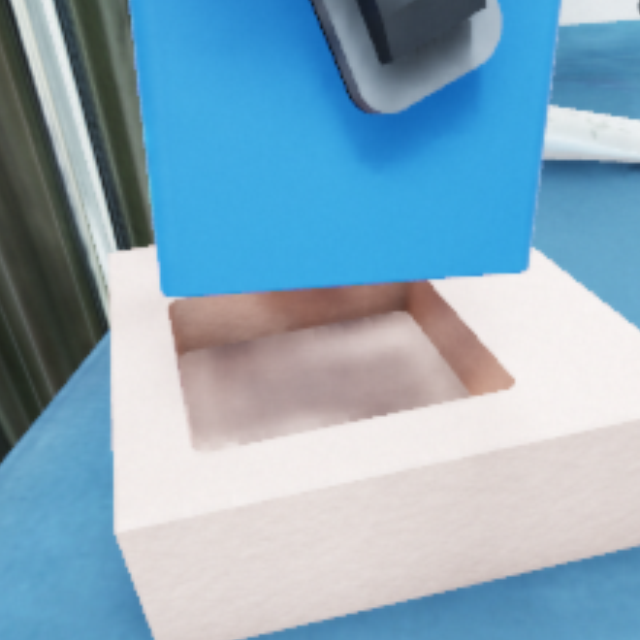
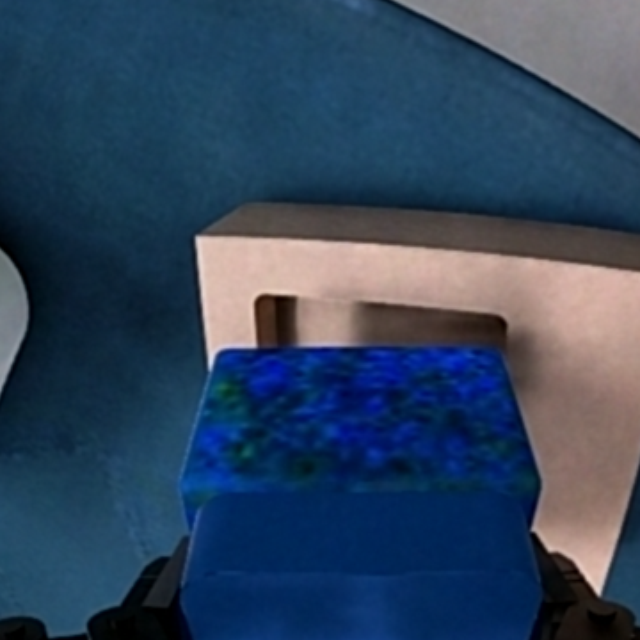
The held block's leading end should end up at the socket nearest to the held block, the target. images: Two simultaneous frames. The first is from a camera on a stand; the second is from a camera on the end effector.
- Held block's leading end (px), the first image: [314, 254]
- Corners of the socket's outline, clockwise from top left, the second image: [252, 292], [509, 315], [483, 524], [269, 494]
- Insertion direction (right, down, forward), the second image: [0.22, -0.53, 0.82]
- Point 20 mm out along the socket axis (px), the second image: [358, 456]
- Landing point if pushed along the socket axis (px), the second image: [375, 416]
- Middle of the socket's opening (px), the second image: [375, 415]
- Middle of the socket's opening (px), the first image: [318, 338]
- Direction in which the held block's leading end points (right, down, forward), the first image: [0.03, 0.90, 0.43]
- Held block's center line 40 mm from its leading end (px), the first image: [311, 30]
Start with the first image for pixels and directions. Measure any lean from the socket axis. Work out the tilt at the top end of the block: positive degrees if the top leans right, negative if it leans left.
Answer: +4°
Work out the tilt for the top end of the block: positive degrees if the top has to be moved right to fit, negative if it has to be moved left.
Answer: -4°
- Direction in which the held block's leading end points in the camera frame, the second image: [-0.01, -0.63, 0.77]
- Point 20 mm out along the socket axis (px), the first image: [312, 254]
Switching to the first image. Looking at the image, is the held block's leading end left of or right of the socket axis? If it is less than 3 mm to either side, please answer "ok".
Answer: ok
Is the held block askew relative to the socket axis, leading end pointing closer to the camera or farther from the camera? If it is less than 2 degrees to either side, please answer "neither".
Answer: Closer
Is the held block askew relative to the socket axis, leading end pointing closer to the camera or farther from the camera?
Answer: Closer
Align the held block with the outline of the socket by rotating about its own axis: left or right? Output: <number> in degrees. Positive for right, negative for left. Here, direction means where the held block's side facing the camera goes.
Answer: 1
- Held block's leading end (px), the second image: [358, 457]
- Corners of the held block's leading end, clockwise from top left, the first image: [156, 241], [408, 226], [536, 272], [161, 299]
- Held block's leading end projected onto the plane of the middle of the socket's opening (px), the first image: [320, 337]
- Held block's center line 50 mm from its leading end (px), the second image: [360, 626]
